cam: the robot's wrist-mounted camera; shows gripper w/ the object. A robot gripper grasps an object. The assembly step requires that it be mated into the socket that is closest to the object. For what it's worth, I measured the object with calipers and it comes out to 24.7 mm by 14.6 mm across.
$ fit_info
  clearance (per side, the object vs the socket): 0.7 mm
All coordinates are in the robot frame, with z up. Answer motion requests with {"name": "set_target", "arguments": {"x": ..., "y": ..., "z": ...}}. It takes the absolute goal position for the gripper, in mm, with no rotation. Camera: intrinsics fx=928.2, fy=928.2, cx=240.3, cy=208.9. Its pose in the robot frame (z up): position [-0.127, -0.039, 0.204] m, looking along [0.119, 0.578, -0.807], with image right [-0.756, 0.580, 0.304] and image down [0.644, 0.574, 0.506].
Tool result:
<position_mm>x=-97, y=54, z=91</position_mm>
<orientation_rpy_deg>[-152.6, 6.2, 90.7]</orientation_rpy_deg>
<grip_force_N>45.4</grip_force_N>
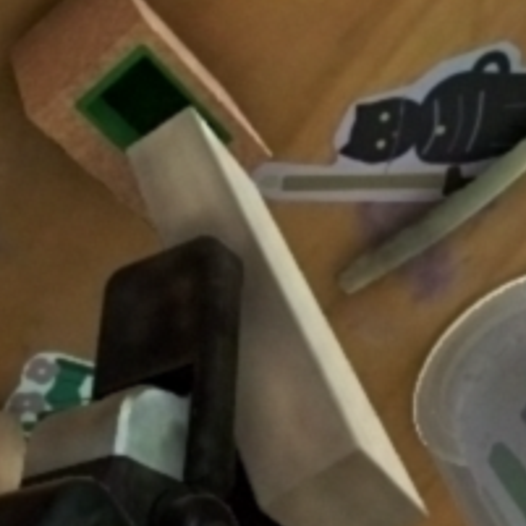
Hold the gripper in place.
{"name": "set_target", "arguments": {"x": -97, "y": 54, "z": 91}}
